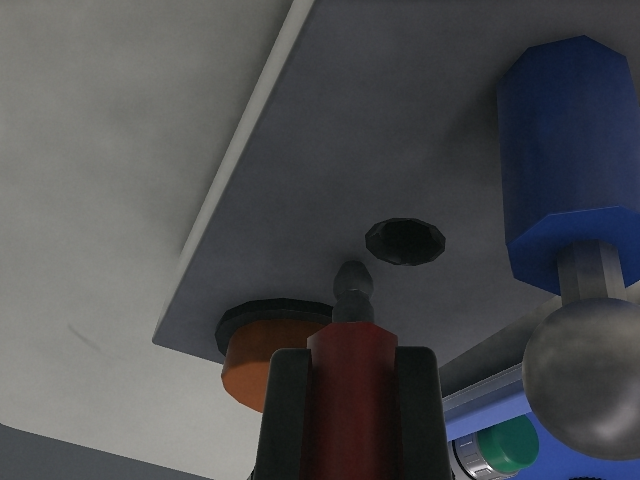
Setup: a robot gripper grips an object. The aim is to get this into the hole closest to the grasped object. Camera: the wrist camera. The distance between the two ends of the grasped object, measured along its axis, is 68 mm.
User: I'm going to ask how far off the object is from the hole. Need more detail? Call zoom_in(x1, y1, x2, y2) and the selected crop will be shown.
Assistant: zoom_in(200, 130, 490, 420)
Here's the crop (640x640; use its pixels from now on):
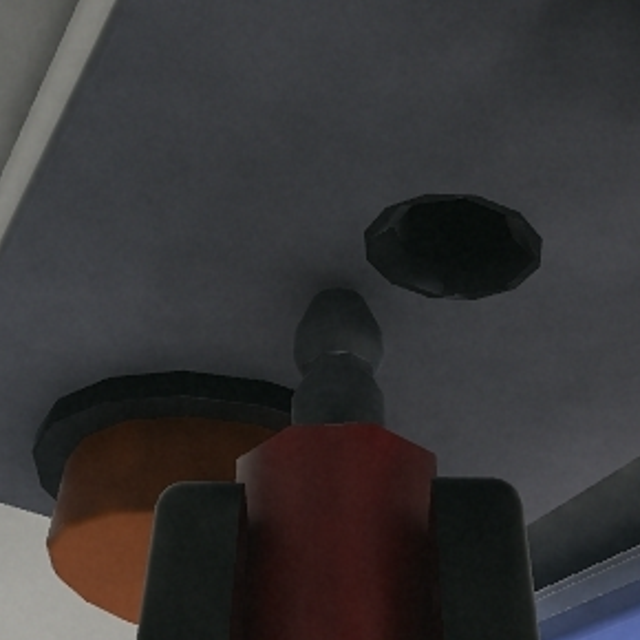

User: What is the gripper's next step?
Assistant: Swing the object's tail end 6 degrees left and 4 degrees farther from the camera, pivoting on its leading end. Move the object 9.6 mm right and 8.2 mm closer to the camera. Then guide it straight in.
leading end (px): (338, 302)
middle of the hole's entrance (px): (452, 249)
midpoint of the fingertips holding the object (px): (337, 560)
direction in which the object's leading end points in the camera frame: [0.04, -0.76, 0.65]
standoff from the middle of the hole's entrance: 1.1 mm
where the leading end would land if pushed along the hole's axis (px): (339, 292)
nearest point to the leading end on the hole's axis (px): (451, 259)
